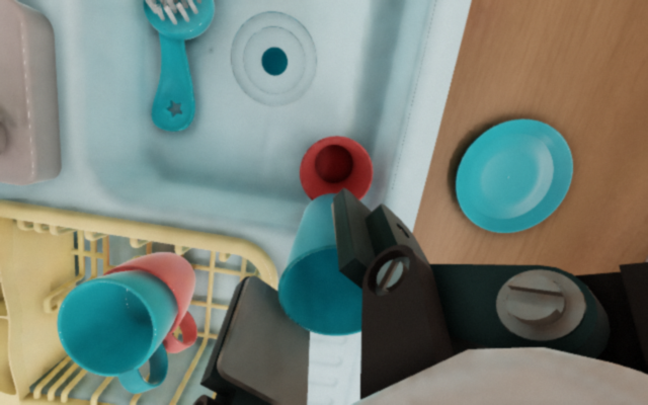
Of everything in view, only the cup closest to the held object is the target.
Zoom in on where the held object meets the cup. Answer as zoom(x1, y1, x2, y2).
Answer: zoom(180, 90, 470, 380)
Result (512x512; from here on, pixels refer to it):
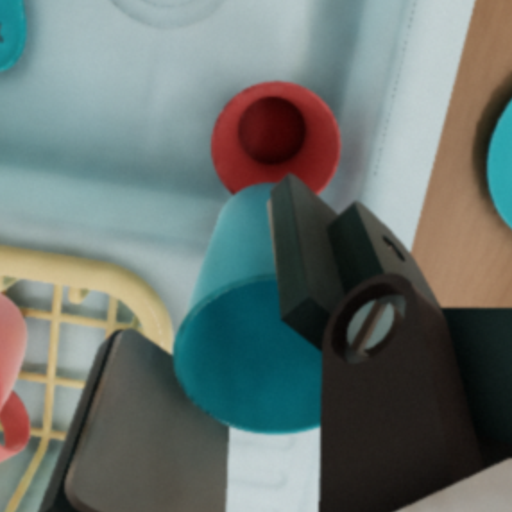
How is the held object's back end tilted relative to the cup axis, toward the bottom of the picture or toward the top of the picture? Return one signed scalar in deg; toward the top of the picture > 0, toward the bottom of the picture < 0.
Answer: -12
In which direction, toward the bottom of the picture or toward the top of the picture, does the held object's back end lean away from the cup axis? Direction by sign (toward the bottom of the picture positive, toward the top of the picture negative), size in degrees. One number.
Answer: 12
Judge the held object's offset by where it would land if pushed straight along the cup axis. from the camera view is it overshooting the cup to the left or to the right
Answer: to the left
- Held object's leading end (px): (269, 230)
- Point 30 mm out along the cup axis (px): (279, 164)
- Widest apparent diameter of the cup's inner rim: 123 px
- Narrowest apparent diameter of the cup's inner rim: 120 px
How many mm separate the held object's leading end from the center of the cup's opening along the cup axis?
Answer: Can't tell exactly when looking along the axis: roughly 8 to 25 mm. A side view would help.
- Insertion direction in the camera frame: [0.01, -0.24, 0.97]
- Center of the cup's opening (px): (275, 148)
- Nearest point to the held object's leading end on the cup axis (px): (278, 157)
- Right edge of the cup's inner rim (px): (337, 148)
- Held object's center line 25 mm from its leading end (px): (272, 279)
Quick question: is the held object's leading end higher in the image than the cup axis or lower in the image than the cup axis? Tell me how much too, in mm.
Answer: Lower, 21.7 mm
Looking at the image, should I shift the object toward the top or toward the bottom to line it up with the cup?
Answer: Shift it toward the top of the image.
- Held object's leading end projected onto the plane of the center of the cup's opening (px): (268, 213)
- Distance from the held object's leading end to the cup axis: 21.8 mm
